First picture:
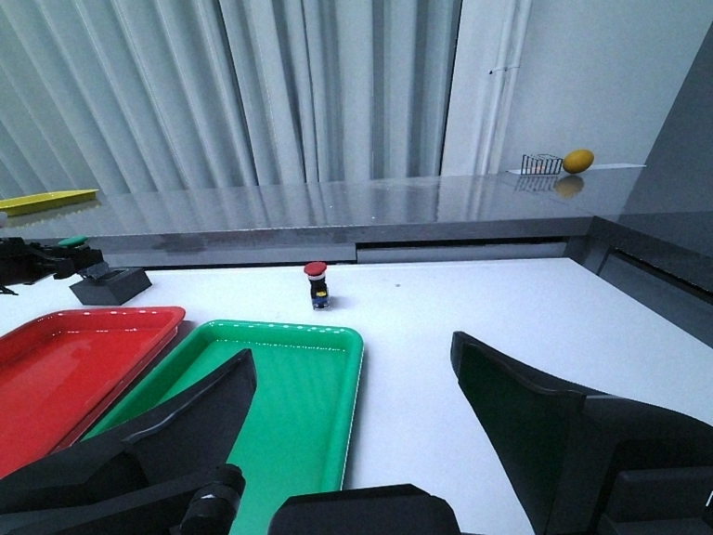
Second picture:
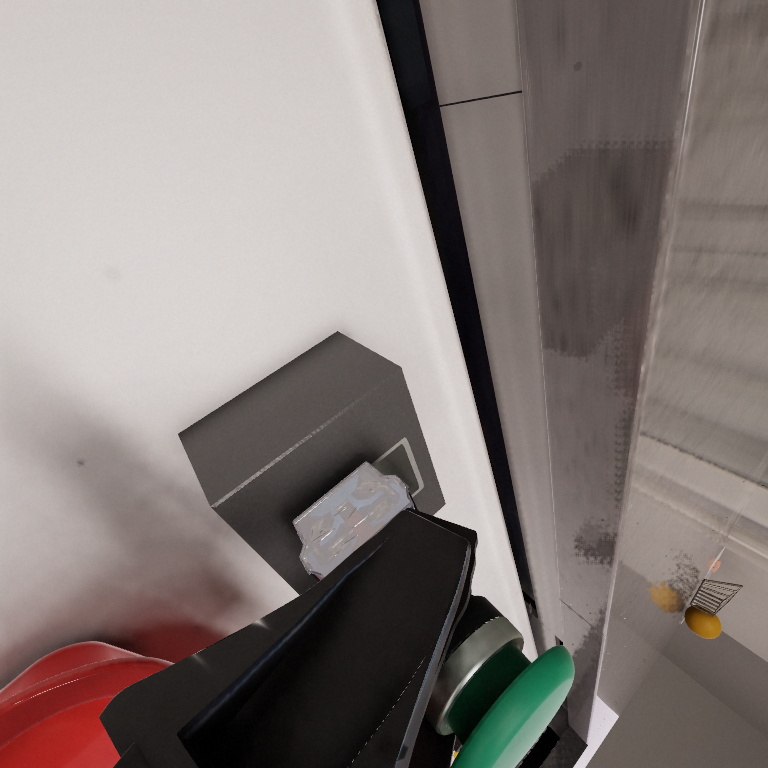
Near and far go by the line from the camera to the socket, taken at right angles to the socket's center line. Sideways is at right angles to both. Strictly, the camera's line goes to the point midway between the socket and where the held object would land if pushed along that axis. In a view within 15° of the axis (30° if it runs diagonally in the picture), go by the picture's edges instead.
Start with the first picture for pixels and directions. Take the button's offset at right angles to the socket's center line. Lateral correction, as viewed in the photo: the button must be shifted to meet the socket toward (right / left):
Right
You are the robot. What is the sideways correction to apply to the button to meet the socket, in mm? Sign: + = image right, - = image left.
+17.7 mm
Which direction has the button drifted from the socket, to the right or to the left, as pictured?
It has drifted to the left.
